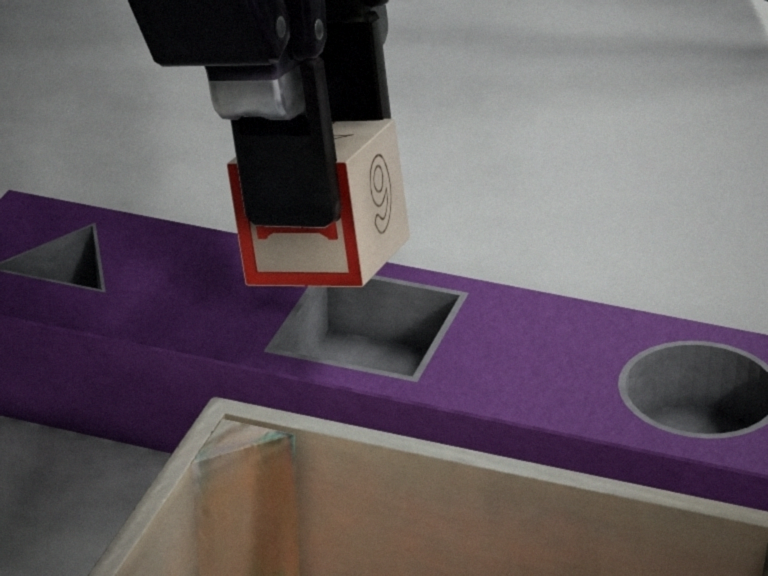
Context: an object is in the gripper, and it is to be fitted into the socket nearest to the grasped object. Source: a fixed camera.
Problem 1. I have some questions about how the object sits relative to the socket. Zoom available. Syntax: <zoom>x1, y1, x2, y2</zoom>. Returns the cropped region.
<zoom>50, 50, 520, 520</zoom>
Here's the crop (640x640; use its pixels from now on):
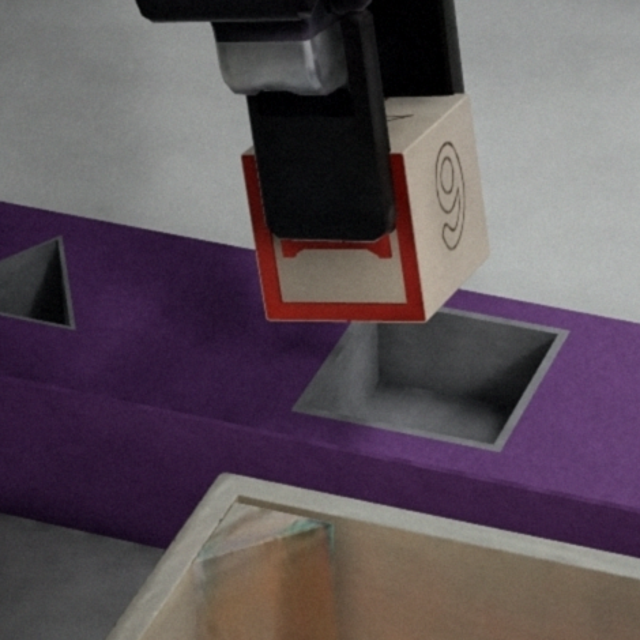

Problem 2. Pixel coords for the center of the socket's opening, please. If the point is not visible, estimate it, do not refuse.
[433, 369]

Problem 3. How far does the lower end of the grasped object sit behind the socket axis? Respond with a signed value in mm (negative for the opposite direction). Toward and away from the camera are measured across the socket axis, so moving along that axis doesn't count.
-2

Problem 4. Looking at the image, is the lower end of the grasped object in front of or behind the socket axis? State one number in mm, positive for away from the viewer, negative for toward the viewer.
-2

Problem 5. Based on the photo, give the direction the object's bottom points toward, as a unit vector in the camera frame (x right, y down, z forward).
[0.13, 0.92, 0.36]

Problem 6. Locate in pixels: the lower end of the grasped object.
[380, 288]

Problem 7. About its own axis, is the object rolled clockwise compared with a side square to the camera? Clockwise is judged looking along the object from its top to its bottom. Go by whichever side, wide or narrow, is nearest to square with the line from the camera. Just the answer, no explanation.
Yes

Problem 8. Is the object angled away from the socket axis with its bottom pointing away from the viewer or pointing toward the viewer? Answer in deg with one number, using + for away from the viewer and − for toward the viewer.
-12

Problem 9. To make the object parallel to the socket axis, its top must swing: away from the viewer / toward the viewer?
Toward
